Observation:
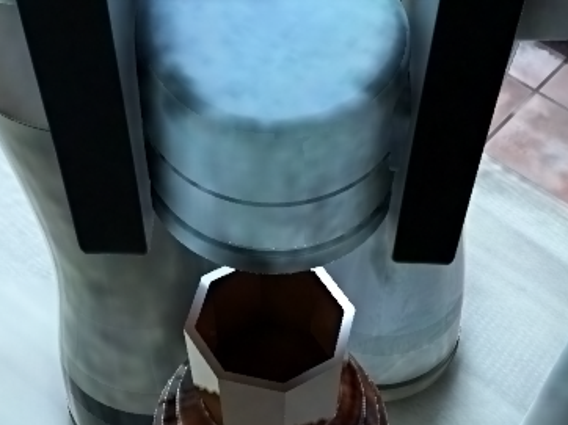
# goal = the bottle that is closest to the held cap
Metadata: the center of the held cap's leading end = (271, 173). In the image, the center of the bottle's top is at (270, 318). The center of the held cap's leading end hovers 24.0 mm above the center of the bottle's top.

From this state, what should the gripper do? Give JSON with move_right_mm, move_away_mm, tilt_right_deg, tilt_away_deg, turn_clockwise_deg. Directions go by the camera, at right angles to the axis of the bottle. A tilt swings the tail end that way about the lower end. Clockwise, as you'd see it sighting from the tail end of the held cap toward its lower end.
{"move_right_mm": -0.4, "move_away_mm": -4.0, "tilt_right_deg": -1, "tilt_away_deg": 2, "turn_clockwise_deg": 0}
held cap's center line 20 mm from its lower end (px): (274, 25)
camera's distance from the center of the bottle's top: 11.8 cm
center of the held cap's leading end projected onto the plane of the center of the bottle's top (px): (273, 295)
